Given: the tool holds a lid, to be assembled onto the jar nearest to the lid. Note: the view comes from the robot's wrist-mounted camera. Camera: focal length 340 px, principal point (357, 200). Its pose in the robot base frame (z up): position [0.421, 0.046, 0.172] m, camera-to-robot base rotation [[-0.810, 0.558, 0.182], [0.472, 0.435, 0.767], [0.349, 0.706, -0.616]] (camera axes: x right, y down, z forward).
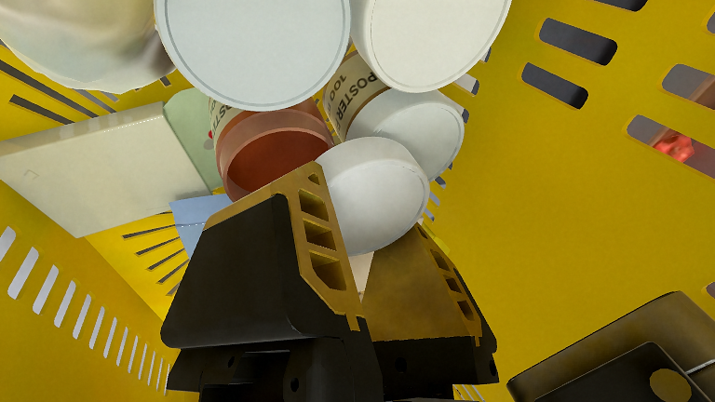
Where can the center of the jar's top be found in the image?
(284, 176)
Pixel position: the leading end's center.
(357, 190)
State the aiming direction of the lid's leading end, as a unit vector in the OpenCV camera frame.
[-0.33, -0.67, 0.66]
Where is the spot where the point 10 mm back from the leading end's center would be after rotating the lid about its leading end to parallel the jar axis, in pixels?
(365, 206)
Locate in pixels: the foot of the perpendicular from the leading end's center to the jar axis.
(291, 195)
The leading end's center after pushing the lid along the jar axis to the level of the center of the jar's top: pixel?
(348, 172)
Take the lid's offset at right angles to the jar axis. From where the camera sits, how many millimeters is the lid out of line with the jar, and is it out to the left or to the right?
26.1 mm, to the right
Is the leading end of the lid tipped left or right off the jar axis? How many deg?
0 degrees
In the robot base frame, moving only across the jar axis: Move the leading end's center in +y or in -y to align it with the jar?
-y
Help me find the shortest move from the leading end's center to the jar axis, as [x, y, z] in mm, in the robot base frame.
[20.6, -20.4, 0.0]
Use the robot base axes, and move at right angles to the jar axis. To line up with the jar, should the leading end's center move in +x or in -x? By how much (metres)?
0.0206 m +x
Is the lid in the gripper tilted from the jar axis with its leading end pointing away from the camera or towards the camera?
Away
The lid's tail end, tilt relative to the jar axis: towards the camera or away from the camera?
Towards
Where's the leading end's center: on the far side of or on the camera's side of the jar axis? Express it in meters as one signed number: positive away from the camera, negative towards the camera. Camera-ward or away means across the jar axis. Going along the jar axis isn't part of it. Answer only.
+0.0126
